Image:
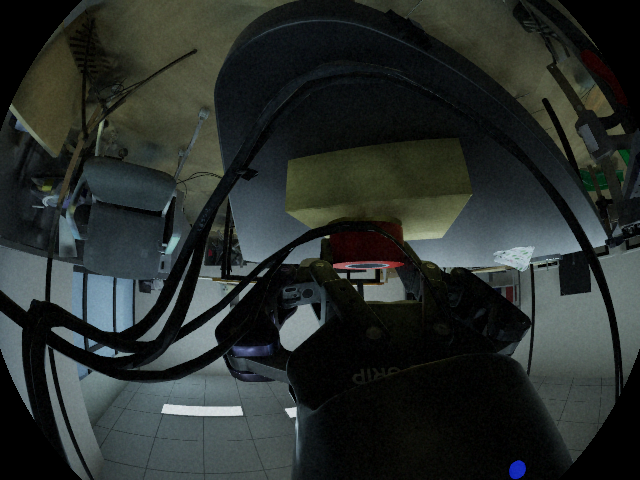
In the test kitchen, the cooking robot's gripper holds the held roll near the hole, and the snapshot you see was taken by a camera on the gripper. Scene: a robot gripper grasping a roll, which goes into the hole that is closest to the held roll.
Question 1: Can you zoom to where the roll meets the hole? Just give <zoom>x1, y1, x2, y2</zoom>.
<zoom>280, 160, 440, 320</zoom>
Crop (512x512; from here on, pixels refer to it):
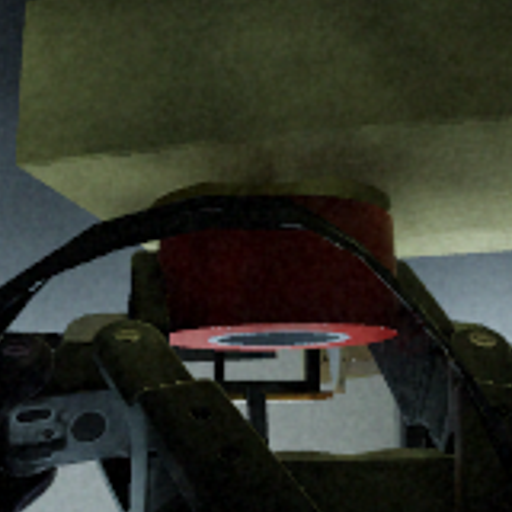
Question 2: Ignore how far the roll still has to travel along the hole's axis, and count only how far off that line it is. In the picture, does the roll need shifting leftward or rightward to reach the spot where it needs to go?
It needs shifting leftward.
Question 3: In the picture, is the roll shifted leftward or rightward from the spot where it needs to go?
It's shifted rightward.
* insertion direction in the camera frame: [0.01, -0.98, 0.21]
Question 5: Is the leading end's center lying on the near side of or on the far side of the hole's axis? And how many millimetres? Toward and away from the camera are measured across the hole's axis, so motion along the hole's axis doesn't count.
Can't tell exactly from this view: somewhere between 6.0 mm to the near side and 5.0 mm to the far side. I'd look again from closer, or from another side.
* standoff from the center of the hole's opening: 2.7 mm
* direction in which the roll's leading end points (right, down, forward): [0.01, -0.98, 0.21]
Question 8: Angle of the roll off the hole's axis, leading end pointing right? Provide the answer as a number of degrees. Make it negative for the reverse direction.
0
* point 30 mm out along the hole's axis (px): [273, 352]
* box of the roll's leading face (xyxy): [158, 193, 393, 253]
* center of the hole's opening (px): [269, 212]
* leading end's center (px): [275, 227]
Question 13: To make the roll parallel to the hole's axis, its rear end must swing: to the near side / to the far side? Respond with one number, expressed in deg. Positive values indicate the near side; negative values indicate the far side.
-1
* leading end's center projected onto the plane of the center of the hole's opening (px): [275, 215]
